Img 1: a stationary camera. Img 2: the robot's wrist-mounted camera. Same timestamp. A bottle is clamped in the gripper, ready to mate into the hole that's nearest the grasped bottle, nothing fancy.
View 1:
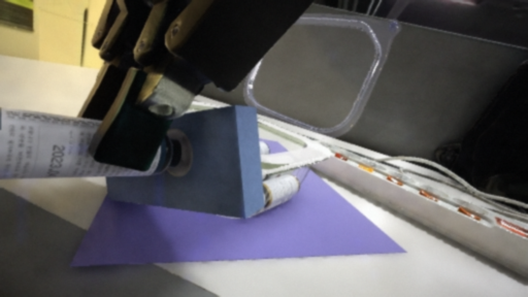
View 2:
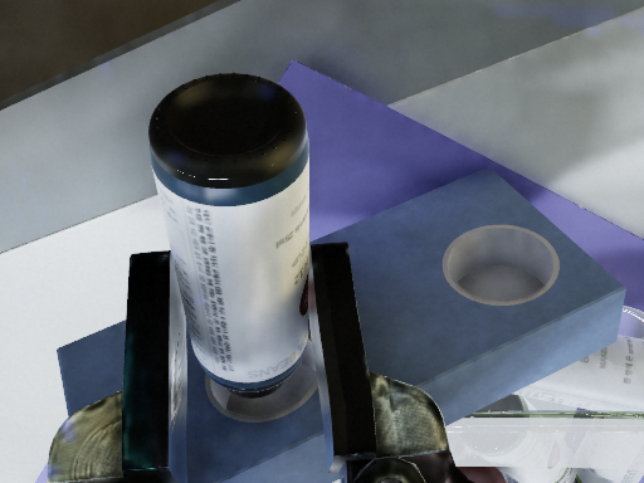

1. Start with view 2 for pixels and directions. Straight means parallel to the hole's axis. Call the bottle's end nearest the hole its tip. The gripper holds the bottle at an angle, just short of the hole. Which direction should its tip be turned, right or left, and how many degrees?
Right, 8 degrees
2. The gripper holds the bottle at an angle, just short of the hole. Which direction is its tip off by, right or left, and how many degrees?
Left, 8 degrees
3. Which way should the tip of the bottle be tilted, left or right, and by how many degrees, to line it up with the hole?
Right, 8 degrees
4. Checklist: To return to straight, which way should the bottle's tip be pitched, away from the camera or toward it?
The tip should be pitched 10° toward the camera.
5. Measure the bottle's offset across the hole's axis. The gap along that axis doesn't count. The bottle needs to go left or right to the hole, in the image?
Right
